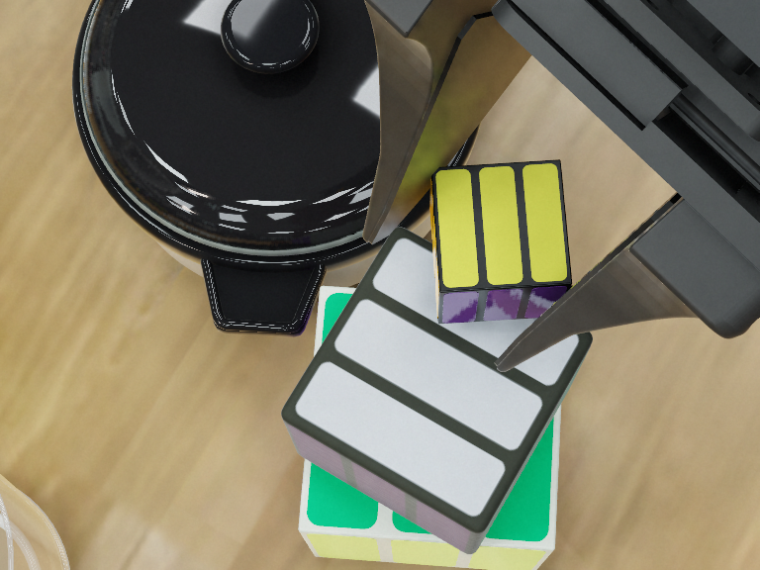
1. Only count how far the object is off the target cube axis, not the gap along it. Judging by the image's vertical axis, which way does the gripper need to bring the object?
Down

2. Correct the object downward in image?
Yes

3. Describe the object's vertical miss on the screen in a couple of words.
Too far up

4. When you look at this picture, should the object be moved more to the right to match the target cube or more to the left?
left

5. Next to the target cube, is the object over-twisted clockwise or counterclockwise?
counterclockwise

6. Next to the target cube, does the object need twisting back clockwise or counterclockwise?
clockwise
